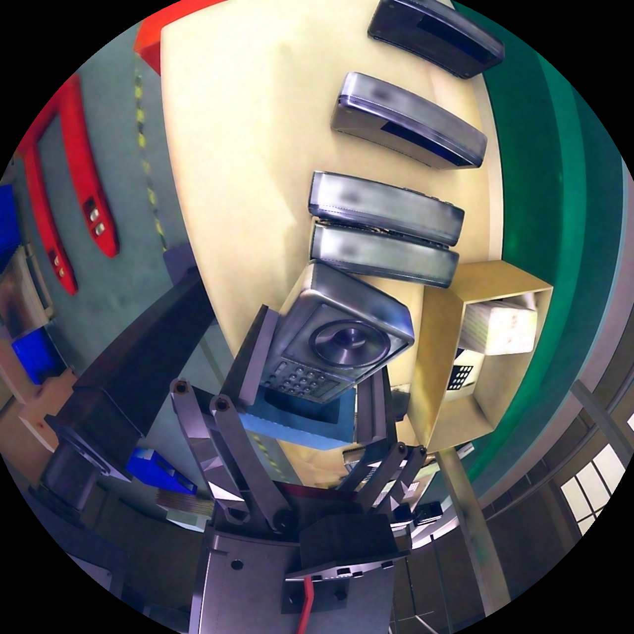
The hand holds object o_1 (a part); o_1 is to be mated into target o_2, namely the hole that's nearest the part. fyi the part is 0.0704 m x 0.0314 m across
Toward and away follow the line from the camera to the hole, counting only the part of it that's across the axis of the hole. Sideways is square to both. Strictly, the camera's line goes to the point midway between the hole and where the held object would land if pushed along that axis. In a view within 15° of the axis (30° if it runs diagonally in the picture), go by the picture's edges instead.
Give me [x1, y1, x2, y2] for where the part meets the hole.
[170, 240, 410, 480]
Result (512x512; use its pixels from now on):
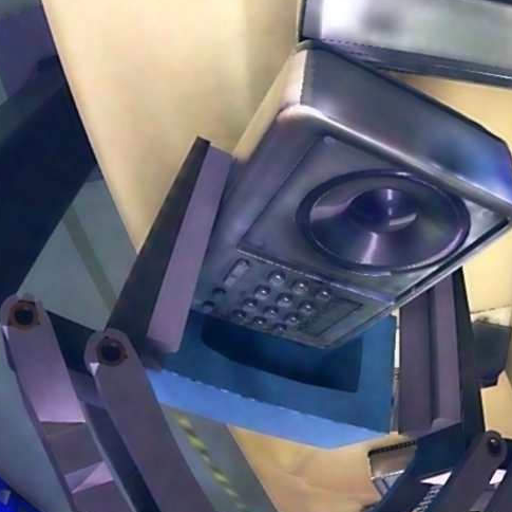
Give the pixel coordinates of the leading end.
[255, 299]
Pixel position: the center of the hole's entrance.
[288, 339]
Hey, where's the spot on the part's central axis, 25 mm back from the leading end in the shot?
[280, 273]
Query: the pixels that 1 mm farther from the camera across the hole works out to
2.1
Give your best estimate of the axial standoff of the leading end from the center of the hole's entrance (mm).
8
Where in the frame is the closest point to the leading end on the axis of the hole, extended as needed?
[296, 334]
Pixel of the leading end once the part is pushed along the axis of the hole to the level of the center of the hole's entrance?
[248, 306]
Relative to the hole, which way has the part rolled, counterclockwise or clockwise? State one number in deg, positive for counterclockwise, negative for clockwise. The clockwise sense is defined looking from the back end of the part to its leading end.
1.6
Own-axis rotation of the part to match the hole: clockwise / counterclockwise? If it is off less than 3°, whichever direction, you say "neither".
neither
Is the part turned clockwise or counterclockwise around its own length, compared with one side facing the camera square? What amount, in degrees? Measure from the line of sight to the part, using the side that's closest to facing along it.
29.8° counterclockwise
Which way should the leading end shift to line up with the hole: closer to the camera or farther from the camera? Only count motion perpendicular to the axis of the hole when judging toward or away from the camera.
Farther
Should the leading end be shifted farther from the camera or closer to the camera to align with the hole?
Farther
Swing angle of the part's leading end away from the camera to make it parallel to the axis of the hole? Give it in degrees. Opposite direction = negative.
-0.4
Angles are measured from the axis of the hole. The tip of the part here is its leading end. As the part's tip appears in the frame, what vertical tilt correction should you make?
Tip tilted up
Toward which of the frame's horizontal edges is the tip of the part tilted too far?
Toward the bottom edge
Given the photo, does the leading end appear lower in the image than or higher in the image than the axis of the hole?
Higher
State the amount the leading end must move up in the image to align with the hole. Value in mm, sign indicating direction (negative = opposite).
-21
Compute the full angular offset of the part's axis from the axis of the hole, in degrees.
1.6
